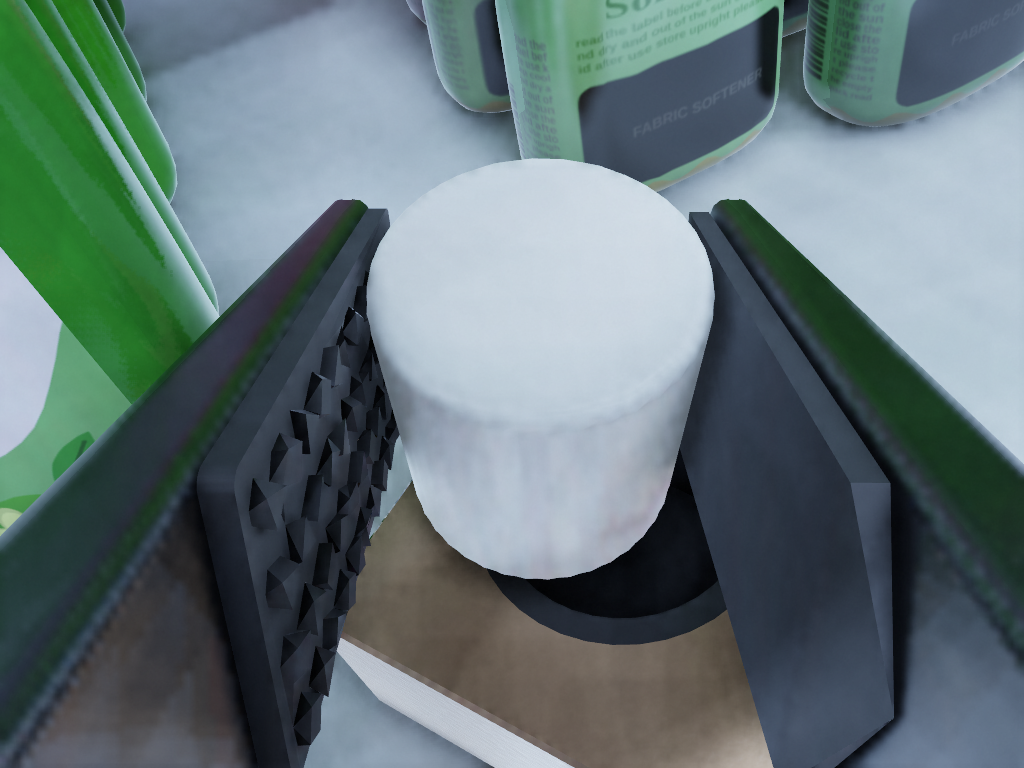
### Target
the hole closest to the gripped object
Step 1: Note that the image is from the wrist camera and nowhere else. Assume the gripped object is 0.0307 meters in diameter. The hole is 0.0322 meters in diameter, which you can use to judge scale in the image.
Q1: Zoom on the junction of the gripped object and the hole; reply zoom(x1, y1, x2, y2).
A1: zoom(260, 120, 830, 690)
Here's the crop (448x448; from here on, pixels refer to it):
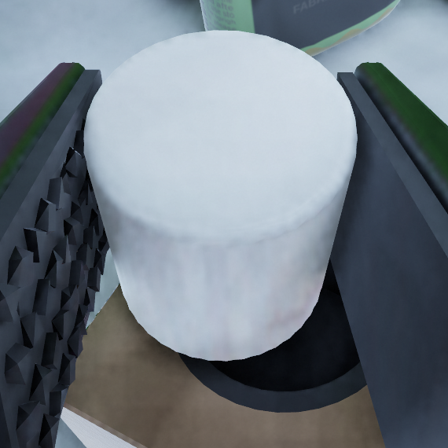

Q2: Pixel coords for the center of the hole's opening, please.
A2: (282,298)

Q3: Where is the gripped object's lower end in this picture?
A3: (221,266)

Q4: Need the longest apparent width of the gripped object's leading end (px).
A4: 201 px

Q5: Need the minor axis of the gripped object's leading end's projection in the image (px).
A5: 178 px

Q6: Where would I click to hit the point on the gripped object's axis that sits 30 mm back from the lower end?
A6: (219,142)

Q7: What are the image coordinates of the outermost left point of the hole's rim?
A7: (186,315)

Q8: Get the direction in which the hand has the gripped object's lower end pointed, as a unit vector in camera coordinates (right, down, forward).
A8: [0.04, 0.55, 0.84]

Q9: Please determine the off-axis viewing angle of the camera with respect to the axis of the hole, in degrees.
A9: 32°

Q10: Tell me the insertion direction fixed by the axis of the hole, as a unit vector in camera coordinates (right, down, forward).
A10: [0.17, 0.64, 0.75]

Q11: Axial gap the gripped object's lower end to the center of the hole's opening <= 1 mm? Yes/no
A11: no

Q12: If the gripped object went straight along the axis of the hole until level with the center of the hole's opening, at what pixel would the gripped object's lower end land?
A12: (230,303)

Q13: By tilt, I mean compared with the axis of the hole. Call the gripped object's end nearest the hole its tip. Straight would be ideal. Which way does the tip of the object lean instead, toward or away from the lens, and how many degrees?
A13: Away from the lens, 8°

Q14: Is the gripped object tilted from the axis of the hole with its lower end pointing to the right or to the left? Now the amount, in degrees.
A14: left, 7°

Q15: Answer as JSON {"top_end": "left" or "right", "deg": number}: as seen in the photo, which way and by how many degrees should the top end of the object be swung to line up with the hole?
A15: {"top_end": "left", "deg": 7}
